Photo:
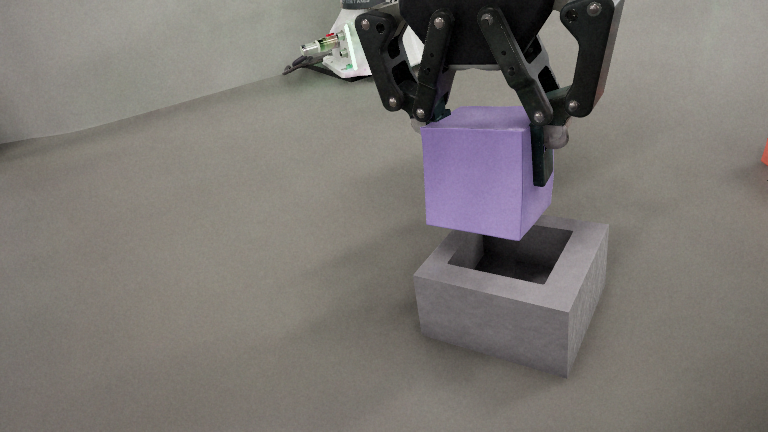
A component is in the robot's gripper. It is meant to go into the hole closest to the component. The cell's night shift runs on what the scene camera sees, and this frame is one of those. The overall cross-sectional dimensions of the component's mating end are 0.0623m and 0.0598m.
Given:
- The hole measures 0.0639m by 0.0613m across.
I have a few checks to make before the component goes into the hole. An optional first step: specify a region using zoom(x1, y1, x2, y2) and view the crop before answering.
zoom(330, 50, 630, 350)
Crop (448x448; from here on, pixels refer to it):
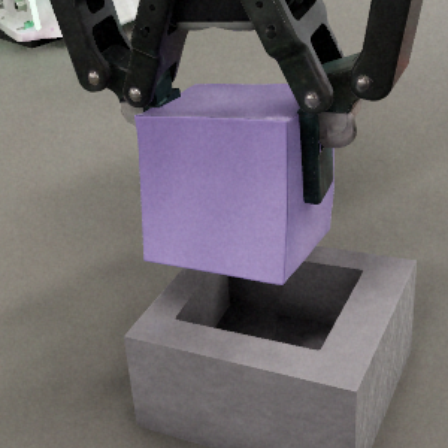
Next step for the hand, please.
Swing the component's upper end 3 degrees left and 7 degrees to the near side, pivoting on its leading end. Shift the component 12.2 mm right and 3.9 mm to the near side. Then guide it straight in.
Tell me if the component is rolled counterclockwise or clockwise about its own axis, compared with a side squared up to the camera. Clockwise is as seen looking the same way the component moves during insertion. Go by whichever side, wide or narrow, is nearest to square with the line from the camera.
clockwise
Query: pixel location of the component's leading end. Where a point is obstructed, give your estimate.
(237, 245)
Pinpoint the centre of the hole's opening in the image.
(269, 294)
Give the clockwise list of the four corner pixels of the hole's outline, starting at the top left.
(227, 248), (363, 270), (320, 351), (170, 318)
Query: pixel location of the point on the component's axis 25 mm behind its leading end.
(237, 189)
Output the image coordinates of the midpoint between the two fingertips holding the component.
(241, 191)
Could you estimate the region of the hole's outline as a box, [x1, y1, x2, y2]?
[170, 248, 363, 351]
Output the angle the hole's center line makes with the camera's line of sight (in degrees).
56 degrees
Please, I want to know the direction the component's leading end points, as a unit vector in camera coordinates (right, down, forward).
[0.08, 0.92, 0.40]
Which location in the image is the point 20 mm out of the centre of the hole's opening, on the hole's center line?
(267, 254)
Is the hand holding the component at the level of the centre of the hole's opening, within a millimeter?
no
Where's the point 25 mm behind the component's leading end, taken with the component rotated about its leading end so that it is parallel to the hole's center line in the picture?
(234, 192)
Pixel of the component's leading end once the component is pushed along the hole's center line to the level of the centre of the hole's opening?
(240, 290)
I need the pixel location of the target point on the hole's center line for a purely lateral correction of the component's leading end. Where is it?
(267, 249)
